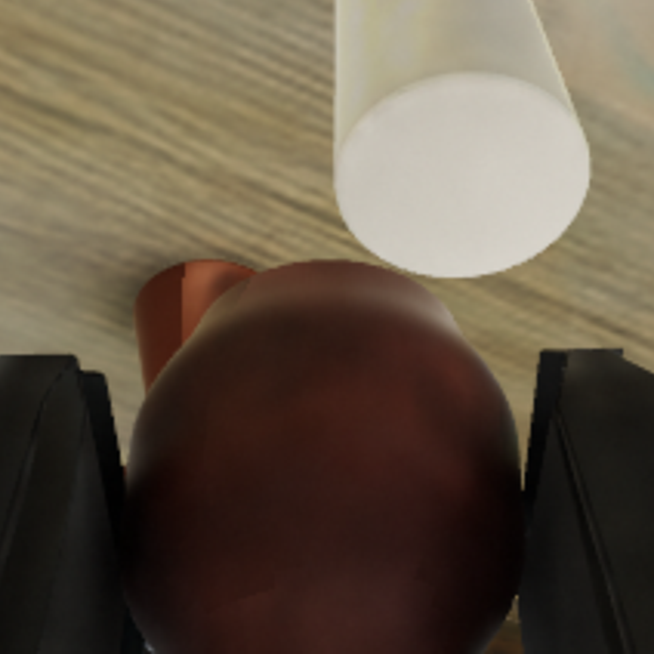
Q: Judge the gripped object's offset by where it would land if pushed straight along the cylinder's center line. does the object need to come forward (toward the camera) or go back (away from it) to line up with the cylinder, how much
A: forward, 1.1 mm

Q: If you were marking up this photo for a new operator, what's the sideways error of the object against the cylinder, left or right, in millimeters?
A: Left, 15.4 mm

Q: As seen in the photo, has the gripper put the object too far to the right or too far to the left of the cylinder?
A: It has put it too far to the left.

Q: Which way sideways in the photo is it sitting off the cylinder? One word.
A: left
